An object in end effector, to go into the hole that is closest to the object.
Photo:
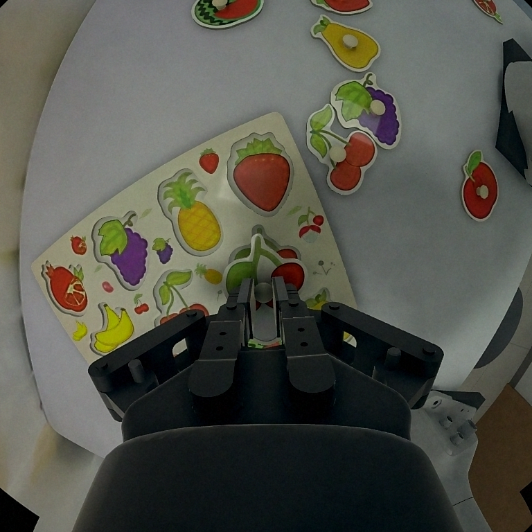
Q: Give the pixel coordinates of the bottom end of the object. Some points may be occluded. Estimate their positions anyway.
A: (261, 292)

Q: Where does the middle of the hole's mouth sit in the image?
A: (262, 275)

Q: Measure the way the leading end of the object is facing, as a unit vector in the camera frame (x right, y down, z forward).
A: [0.00, -0.19, 0.98]

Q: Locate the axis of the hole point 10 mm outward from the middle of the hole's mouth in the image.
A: (262, 279)

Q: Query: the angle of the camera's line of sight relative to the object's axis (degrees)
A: 17

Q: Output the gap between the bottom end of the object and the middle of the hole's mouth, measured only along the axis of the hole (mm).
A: 33.3

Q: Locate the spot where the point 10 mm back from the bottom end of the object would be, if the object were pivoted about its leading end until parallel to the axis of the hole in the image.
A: (261, 298)

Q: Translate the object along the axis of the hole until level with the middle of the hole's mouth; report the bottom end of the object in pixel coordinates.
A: (261, 276)

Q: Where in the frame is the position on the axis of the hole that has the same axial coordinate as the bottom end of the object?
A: (262, 291)

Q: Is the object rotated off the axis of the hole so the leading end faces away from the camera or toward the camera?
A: away
